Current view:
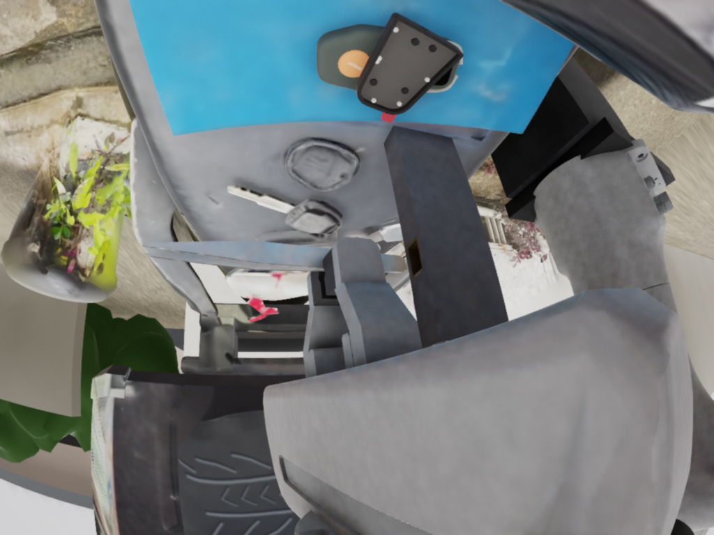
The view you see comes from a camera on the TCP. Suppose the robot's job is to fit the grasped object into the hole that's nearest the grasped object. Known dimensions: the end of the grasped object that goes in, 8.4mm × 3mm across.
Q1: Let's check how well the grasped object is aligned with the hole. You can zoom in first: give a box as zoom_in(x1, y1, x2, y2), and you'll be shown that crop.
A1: zoom_in(350, 220, 450, 320)
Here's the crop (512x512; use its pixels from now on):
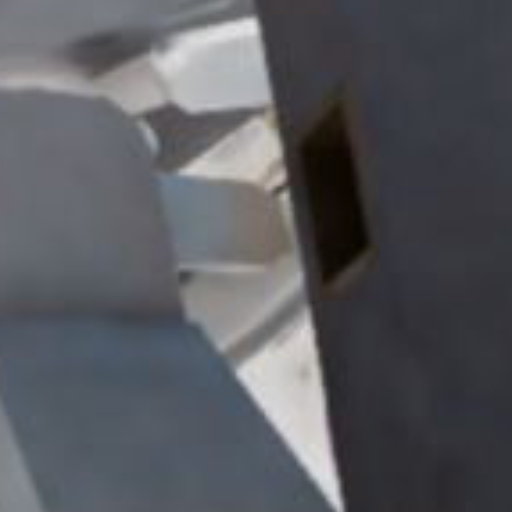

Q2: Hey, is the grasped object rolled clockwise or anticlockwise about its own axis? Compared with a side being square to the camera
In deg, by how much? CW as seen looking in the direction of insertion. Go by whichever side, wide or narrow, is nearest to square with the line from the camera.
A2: Anticlockwise, 25°

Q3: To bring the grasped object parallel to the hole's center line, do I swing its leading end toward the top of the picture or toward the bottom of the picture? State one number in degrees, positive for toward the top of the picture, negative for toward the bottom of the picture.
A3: 1

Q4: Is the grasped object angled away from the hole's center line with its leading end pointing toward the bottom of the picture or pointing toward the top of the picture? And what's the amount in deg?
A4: Down, 1°

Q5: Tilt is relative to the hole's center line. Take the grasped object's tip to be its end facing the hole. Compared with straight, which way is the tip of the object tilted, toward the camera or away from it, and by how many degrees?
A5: Away from the camera, 10°

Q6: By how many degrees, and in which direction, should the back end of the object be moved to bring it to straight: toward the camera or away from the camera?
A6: 10°, away from the camera

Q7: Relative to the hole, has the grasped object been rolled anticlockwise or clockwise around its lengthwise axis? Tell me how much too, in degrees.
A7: Clockwise, 2°

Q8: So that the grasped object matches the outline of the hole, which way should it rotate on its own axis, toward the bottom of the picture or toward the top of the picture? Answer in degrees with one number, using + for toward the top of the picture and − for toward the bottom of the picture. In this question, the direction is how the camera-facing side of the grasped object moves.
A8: 2

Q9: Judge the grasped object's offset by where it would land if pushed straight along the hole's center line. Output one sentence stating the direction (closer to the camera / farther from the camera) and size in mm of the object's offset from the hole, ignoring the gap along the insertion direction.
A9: The object is 5 mm farther from the camera.

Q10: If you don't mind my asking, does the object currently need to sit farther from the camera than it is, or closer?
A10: closer
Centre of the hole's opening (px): (332, 193)
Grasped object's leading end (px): (281, 228)
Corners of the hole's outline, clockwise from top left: (340, 99), (369, 246), (324, 287), (298, 145)
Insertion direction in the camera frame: [0.95, 0.04, 0.31]
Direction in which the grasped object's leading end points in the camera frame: [0.88, 0.05, 0.47]
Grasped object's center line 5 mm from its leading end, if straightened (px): (230, 226)
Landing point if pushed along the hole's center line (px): (304, 229)
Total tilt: 10°
